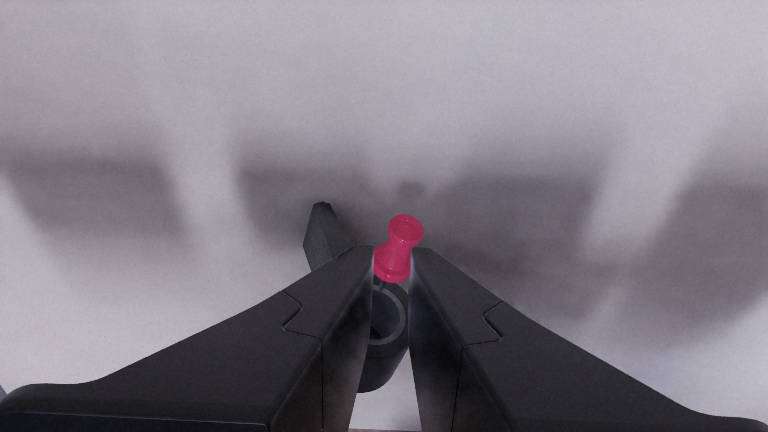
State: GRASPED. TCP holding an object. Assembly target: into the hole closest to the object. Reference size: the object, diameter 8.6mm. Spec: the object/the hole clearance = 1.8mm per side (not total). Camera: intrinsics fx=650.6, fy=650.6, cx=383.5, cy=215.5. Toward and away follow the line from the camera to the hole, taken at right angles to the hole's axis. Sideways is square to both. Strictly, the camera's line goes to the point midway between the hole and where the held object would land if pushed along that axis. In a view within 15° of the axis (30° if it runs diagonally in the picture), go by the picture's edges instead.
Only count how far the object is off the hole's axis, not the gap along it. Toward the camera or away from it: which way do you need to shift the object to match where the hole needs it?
Toward
